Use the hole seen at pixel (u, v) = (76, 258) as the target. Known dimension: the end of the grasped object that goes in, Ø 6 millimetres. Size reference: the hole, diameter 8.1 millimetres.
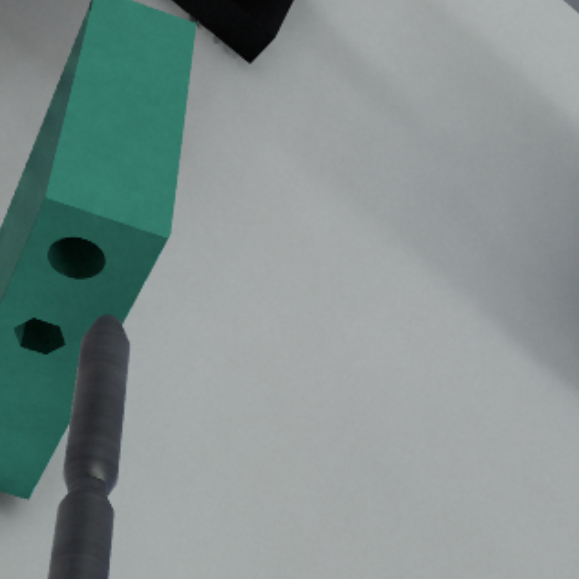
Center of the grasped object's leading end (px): (108, 323)
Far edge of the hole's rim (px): (73, 278)
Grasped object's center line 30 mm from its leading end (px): (85, 517)
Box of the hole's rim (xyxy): [47, 237, 105, 278]
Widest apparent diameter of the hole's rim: 59 px
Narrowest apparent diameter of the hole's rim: 41 px
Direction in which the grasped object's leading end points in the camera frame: [0.08, -0.55, 0.83]
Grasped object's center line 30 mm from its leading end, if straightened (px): (73, 535)
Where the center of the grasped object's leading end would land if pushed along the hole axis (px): (123, 231)
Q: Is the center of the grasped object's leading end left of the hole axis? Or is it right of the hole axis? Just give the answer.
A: Right
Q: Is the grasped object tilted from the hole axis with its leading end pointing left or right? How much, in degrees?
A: Left, 2°
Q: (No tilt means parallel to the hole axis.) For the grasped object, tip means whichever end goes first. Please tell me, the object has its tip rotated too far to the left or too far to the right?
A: Too far to the left.
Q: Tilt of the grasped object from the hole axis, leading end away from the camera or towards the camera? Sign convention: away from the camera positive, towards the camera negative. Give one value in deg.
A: +6
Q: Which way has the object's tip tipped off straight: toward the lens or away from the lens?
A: Away from the lens, by 6°.
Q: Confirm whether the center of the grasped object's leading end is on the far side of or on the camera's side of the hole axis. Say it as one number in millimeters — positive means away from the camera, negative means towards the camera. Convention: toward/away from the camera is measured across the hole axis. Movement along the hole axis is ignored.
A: -7
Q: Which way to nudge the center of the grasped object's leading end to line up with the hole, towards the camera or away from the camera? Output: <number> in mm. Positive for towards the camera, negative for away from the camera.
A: -7
